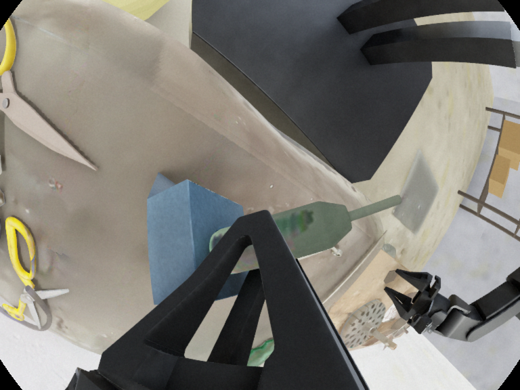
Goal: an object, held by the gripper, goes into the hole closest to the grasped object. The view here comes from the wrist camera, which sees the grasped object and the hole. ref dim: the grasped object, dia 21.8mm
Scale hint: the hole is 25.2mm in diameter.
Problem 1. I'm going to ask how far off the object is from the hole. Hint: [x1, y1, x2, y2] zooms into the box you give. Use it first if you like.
[110, 100, 400, 390]
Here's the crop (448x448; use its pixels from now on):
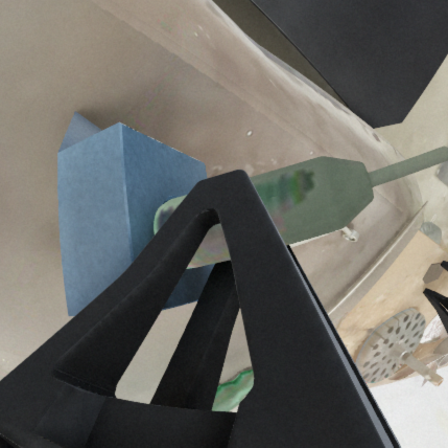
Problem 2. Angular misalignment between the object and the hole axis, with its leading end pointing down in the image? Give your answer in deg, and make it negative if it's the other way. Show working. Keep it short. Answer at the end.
Leading end at [172, 235]
50 mm back along its center line: [334, 191]
If it were straight, that would be at [334, 192]
The difference has a component of 0.9 px up in the image
At about 3.84 px/mm, that's 0.9 / 3.84 = 0.2 mm
Its tail end leans asin(0.2 / 50) = 0° that way
Answer: 0
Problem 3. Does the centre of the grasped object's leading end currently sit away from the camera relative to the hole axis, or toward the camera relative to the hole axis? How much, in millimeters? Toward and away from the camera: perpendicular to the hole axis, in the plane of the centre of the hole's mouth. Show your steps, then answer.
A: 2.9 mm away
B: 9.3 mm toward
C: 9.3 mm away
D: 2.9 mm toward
Leading end at [172, 235], hole at [182, 231]
Gap along the axis ≈ 1.7 mm
Pushed straight in, it lands at [167, 236]
Its miss has a component of 15.5 px toward the camera
Scale that way ≈ 1.66 px/mm
Offset = 15.5 / 1.66 = 9.3 mm
Answer: B
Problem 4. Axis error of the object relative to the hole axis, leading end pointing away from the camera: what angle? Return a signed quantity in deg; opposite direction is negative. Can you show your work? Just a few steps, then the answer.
If it were straight, the object would be seen about 57° from end-on
It's seen about 58° from end-on
Its tail end leans 58 - 57 = 1° away from the camera, so its leading end points toward the camera
Answer: -1
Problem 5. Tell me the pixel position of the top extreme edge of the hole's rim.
[173, 195]
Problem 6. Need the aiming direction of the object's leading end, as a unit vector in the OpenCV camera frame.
[-0.90, 0.31, 0.30]
